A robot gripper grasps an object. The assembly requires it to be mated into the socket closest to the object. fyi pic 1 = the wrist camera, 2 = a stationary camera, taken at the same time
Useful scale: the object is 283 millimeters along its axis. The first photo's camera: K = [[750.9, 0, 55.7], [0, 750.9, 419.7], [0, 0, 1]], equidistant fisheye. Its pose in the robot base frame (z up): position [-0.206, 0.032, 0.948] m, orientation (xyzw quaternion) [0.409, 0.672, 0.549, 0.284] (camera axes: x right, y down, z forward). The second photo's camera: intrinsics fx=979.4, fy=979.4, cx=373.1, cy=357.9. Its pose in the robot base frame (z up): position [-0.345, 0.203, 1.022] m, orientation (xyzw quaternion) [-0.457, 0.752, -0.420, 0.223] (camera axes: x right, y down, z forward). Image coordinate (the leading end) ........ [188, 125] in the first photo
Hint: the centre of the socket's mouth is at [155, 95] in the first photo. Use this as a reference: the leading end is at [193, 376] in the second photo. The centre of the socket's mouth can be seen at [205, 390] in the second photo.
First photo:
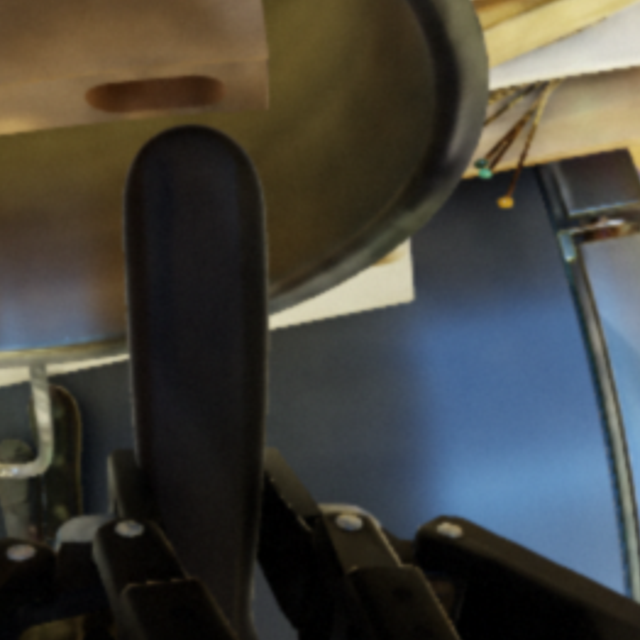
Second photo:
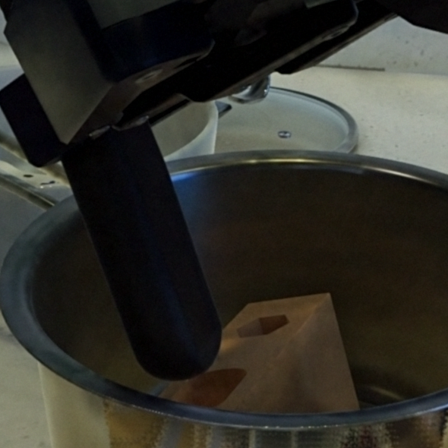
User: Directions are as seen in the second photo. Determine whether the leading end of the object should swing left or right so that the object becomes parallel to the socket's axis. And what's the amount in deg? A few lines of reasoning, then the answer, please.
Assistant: Leading end at [193, 376]
50 mm back along its center line: [131, 217]
If it were straight, that would be at [140, 215]
The difference has a component of 9.7 px left
At about 3.63 px/mm, that's 9.7 / 3.63 = 2.7 mm
Its back end leans asin(2.7 / 50) = 3° that way, so its leading end points right
So: Left, 3°
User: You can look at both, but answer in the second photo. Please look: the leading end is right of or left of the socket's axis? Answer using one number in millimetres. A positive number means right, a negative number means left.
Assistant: -2.2
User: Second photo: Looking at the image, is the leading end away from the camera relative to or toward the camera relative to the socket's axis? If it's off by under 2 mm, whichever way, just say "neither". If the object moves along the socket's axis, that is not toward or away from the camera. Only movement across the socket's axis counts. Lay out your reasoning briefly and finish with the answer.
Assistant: The second photo: leading end at [193, 376], socket at [205, 390]
The first photo: leading end at [188, 125], socket at [155, 95]
Let g be the gap along the axis, d the offset away from the second photo's camera, and s the offset to the right in the second photo
s ≈ -2.2 mm
In the second photo it looks 5.2 mm out along the axis: 0.93 g + 0.36 d = 5.2
In the first photo it looks 6.5 mm across the axis (right is positive): -0.79 d - 0.62 s = 6.5
Solving: g = 8.1 mm, d = -6.5 mm
So: Toward
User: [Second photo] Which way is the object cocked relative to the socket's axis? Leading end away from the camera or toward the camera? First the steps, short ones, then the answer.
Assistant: If it were straight, the object would be seen about 70° from end-on
It's seen about 73° from end-on
Its back end leans 73 - 70 = 3° away from the camera, so its leading end points toward the camera
So: Toward
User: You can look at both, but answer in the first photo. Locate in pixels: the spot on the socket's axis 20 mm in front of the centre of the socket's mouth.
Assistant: [161, 183]
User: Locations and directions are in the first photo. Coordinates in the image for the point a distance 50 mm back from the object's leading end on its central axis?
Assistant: [199, 360]
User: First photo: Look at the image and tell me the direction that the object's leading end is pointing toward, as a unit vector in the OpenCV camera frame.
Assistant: [-0.05, -0.98, -0.17]
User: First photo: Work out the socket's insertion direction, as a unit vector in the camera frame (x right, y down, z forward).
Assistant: [-0.04, -0.99, -0.10]
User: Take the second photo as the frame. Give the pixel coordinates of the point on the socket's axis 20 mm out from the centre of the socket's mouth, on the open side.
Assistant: [186, 331]
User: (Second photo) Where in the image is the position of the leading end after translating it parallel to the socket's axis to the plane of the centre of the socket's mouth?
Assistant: [200, 400]
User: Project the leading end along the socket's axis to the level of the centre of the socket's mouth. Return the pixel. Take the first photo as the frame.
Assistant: [186, 90]
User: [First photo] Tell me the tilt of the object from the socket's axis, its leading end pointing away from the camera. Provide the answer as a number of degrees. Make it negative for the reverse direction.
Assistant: -4
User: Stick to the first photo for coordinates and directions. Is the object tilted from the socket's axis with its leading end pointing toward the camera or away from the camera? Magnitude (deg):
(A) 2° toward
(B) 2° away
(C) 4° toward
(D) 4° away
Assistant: C
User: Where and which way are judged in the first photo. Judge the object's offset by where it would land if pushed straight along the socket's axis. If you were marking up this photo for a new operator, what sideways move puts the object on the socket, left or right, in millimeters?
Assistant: Left, 6.6 mm
